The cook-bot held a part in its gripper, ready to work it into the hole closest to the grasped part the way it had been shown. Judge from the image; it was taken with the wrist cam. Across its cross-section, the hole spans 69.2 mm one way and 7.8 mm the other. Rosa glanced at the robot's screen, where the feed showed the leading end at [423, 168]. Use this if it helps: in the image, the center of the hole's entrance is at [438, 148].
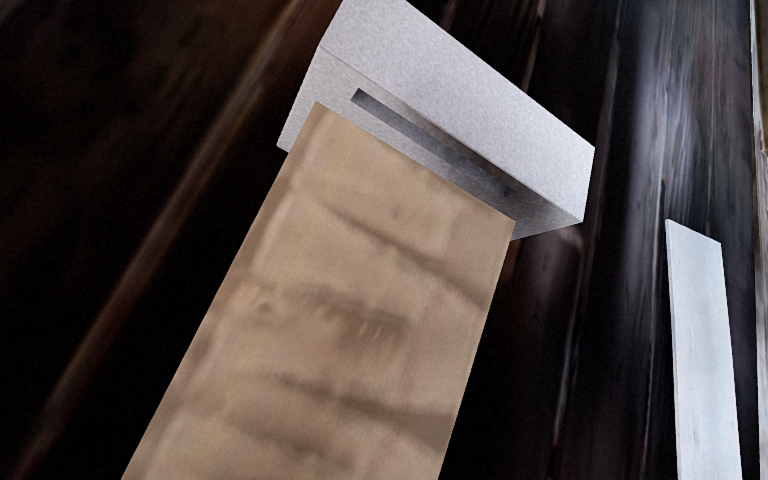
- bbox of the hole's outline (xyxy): [349, 87, 517, 198]
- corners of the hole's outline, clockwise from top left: [358, 87], [517, 192], [502, 198], [349, 100]
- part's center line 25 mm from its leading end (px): [389, 253]
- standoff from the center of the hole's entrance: 26.2 mm
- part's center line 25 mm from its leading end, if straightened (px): [393, 252]
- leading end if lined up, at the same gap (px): [416, 211]
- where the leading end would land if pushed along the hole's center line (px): [449, 95]
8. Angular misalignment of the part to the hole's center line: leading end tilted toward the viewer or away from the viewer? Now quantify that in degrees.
5° toward
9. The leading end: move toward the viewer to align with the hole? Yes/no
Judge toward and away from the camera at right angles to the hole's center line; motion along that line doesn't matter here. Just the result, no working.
no
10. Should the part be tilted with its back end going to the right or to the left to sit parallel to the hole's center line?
right
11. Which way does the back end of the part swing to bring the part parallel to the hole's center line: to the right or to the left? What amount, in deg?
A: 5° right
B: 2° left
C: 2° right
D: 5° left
C
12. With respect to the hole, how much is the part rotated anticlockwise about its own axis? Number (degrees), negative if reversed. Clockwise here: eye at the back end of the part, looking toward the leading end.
1
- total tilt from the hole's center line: 5°
